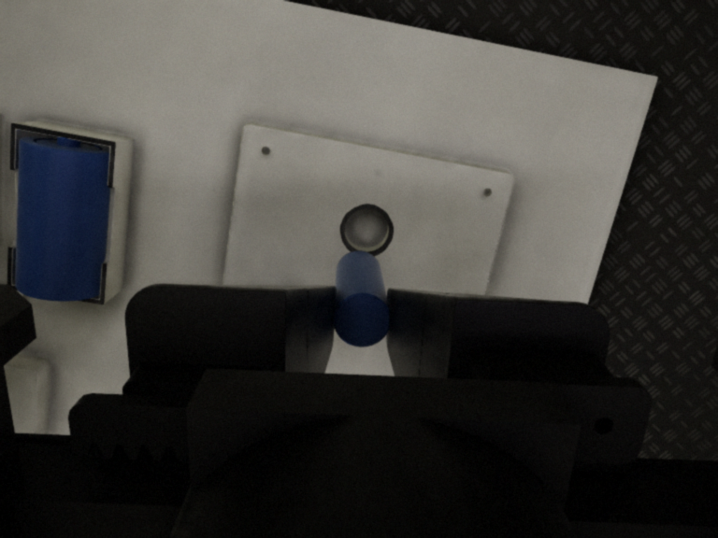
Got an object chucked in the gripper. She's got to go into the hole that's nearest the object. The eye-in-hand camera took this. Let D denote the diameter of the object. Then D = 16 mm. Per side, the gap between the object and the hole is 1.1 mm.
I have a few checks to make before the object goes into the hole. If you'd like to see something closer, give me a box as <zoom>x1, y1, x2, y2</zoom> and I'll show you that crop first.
<zoom>300, 190, 460, 350</zoom>
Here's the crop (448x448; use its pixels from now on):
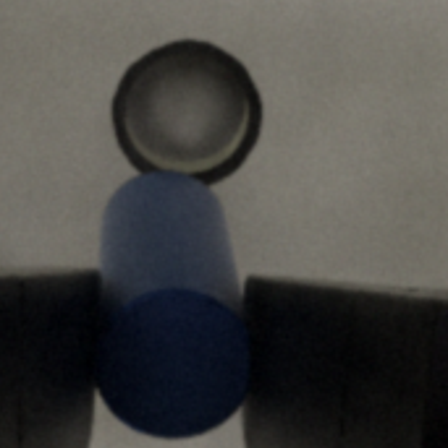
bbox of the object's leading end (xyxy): [100, 168, 226, 289]
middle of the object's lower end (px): (163,229)
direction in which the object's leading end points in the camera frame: [-0.02, -0.27, 0.96]
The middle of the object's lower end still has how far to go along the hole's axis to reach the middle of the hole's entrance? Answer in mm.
Hard to tell from nearly end-on: roughly 24 to 49 mm. A side view would settle it.
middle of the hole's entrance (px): (186,114)
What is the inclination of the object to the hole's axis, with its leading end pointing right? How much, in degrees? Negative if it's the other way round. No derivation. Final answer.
-1
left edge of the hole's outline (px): (124,114)
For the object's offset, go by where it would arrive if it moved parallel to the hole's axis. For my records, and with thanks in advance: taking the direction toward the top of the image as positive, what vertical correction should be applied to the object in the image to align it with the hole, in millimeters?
+7 mm
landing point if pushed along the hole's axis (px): (161,162)
